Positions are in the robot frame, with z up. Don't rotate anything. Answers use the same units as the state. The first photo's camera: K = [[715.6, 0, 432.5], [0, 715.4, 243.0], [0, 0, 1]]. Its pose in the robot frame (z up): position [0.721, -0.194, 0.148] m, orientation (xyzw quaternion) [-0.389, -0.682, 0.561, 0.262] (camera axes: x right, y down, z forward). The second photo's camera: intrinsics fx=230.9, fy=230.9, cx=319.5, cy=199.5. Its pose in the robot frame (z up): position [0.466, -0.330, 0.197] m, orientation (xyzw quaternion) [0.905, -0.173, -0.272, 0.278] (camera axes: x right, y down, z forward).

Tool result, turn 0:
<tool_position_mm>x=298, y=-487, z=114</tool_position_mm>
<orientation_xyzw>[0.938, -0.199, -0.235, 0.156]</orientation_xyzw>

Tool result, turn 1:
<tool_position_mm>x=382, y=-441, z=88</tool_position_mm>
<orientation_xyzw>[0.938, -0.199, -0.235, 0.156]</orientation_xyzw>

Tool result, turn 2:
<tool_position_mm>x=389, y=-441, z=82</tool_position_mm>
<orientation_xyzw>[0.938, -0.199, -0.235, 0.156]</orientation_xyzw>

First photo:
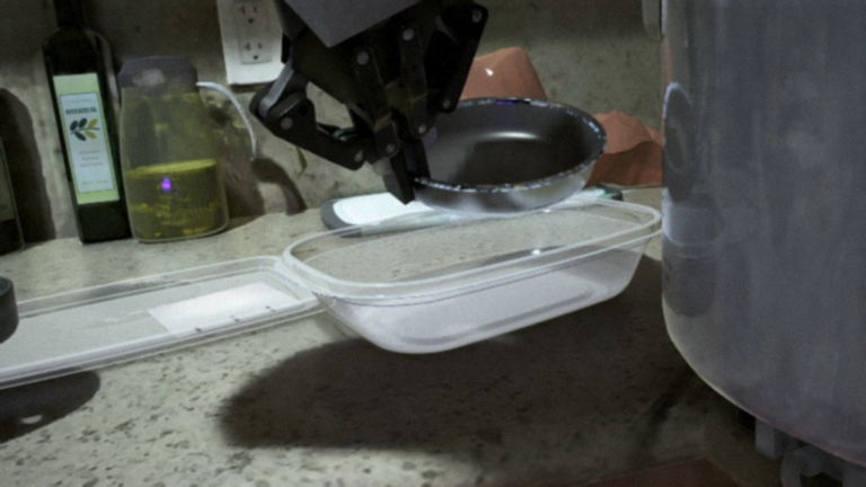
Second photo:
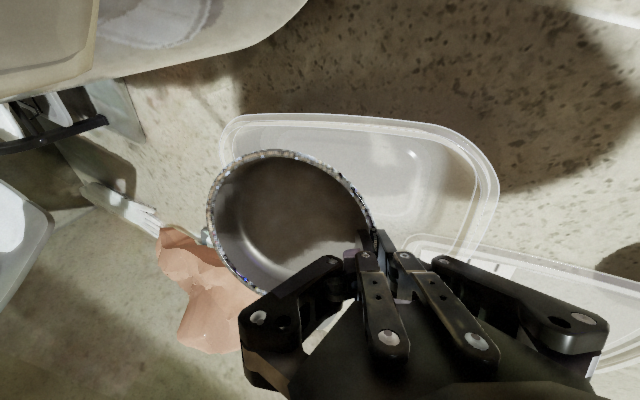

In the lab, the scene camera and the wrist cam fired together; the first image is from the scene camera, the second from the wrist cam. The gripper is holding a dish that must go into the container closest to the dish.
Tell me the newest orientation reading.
[0.938, -0.199, -0.235, 0.156]
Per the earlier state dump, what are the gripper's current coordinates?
x=389, y=-441, z=82
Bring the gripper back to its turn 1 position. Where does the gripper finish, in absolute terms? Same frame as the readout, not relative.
x=382, y=-441, z=88
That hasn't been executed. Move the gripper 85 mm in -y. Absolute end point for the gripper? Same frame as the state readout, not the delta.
x=389, y=-526, z=82
